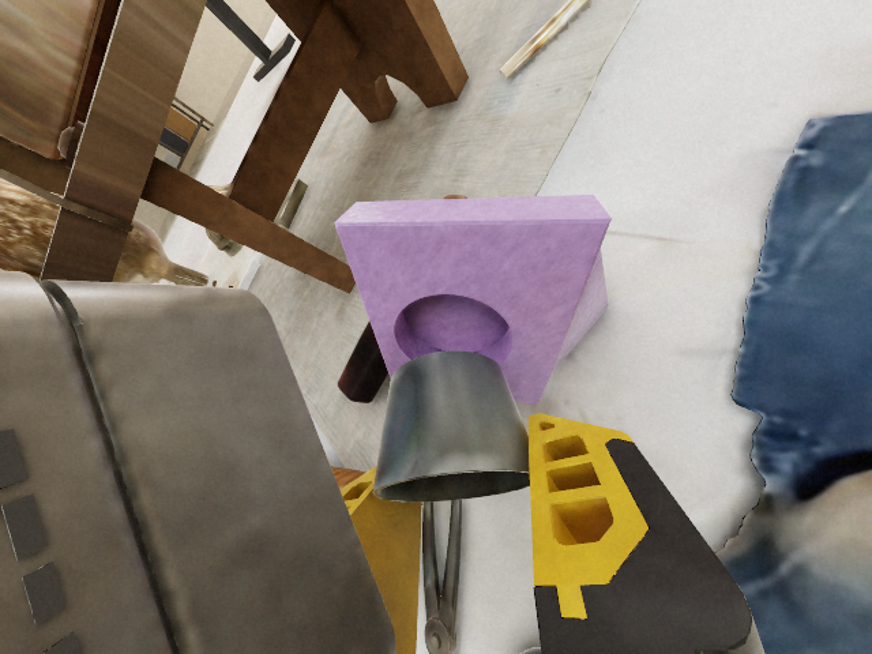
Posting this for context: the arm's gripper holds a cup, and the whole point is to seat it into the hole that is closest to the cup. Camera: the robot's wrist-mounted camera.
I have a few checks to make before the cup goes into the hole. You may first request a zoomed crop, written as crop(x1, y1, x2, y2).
crop(280, 260, 590, 570)
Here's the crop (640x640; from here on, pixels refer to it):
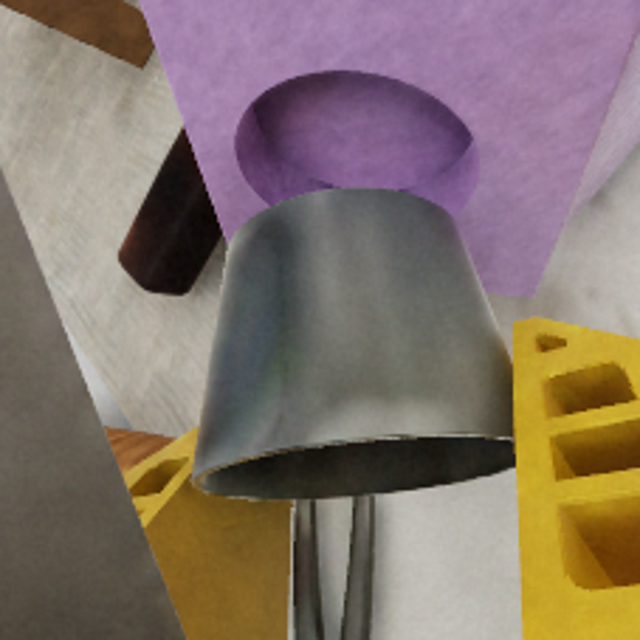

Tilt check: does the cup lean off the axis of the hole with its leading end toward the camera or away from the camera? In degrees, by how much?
4 degrees toward

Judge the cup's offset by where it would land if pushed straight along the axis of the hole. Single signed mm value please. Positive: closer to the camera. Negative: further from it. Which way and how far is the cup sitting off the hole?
-7.4

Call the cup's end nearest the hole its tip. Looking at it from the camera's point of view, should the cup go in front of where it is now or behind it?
front

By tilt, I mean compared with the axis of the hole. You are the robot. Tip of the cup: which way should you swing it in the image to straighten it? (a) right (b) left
a

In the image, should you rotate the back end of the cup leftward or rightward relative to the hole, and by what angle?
Leftward, 14°
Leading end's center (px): (343, 247)
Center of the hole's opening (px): (353, 168)
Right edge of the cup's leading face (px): (453, 243)
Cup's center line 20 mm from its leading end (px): (352, 336)
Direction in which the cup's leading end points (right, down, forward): [-0.07, -0.76, 0.64]
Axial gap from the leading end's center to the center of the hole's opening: 17.5 mm
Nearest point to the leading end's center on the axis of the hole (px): (343, 228)
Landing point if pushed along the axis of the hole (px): (352, 188)
